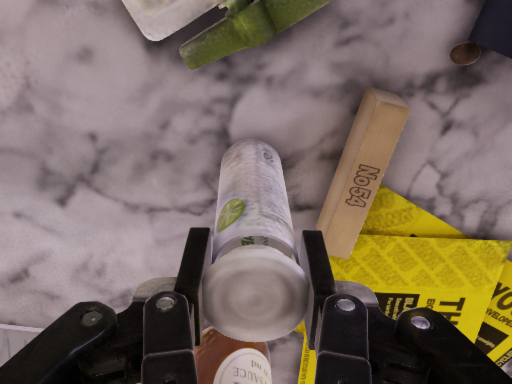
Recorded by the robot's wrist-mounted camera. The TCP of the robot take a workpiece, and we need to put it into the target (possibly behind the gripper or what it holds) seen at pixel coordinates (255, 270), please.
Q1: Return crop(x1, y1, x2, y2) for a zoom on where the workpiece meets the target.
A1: crop(160, 180, 330, 350)
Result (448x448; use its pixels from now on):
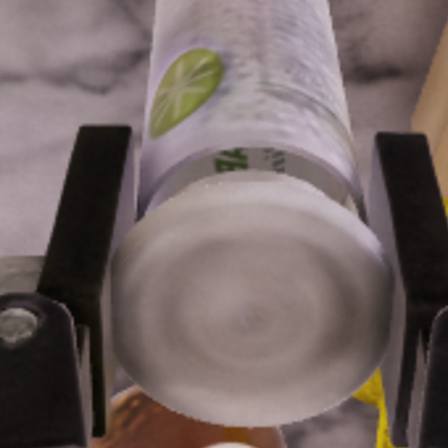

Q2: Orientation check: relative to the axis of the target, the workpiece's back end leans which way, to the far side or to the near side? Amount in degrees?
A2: near side, 1.5°

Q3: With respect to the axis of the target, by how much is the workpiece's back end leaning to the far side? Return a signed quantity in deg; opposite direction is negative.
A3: -1.5

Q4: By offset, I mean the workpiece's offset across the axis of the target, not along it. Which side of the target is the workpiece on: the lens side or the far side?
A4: the far side

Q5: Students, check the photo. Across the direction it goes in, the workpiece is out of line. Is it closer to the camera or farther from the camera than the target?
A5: Farther
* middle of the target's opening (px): (251, 238)
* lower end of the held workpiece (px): (250, 262)
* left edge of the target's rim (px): (140, 242)
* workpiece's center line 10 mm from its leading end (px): (250, 314)
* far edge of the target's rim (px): (254, 324)
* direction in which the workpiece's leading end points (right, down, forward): [0.00, -0.45, 0.89]
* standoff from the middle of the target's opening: 2.7 mm
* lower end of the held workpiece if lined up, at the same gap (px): (251, 252)
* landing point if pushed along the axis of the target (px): (249, 248)
